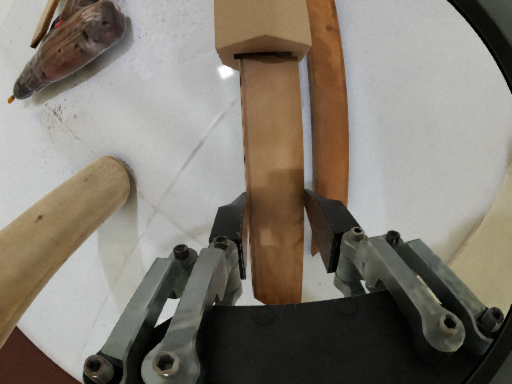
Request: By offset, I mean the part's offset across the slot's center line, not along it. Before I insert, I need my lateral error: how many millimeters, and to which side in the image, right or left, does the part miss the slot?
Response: 2.8 mm, right

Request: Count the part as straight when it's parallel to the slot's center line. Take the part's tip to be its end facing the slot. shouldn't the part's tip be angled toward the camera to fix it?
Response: yes

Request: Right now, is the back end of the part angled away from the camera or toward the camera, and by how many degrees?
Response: Toward the camera, 3 degrees

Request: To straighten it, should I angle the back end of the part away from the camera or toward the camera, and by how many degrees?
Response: Away from the camera, 3 degrees

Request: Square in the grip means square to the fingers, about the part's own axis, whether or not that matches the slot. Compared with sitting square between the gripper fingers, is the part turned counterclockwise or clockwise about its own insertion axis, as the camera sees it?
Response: Clockwise

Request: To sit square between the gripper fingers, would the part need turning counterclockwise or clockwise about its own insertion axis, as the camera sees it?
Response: Counterclockwise

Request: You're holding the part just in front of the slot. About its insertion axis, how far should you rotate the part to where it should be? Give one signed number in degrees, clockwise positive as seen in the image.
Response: -9°

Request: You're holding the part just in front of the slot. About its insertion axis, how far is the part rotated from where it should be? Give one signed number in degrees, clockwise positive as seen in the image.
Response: +9°

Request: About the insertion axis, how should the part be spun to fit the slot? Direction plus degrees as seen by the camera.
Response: CCW 9°
